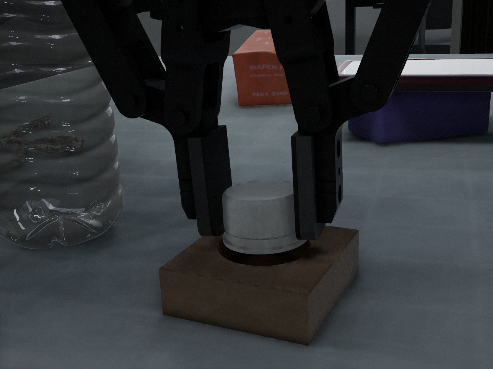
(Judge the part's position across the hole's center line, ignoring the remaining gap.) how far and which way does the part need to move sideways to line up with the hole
0.6 mm left
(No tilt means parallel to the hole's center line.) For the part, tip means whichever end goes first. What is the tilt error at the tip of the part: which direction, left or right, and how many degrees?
Right, 2°
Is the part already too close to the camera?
No
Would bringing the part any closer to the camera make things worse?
No
